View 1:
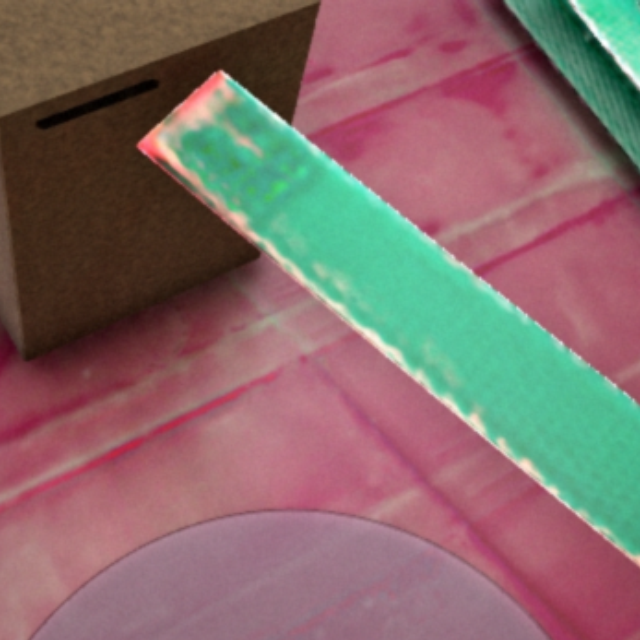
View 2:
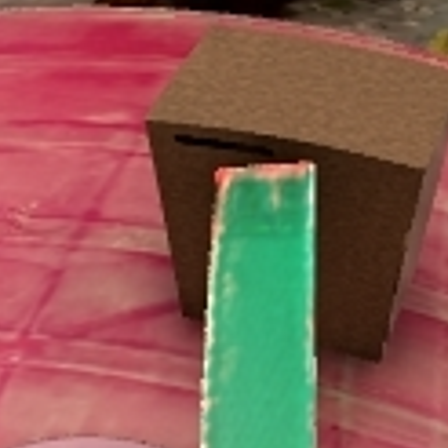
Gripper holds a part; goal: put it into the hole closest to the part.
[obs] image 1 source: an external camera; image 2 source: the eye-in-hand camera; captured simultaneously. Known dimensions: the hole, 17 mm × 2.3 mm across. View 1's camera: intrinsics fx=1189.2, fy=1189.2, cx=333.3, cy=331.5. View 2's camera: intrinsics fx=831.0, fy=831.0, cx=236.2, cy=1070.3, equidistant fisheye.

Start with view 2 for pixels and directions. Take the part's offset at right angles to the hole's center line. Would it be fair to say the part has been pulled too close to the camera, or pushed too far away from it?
pulled
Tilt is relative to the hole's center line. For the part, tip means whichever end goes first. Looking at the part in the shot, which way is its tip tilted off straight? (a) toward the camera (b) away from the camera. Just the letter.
b
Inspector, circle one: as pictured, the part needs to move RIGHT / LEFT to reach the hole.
Left
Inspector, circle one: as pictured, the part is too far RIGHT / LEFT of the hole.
Right
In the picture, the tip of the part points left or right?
left
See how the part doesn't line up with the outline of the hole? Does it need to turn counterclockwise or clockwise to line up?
clockwise
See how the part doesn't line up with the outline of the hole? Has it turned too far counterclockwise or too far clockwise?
counterclockwise
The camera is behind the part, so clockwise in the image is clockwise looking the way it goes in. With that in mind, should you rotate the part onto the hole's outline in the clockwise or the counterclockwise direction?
Rotate it in the clockwise direction.
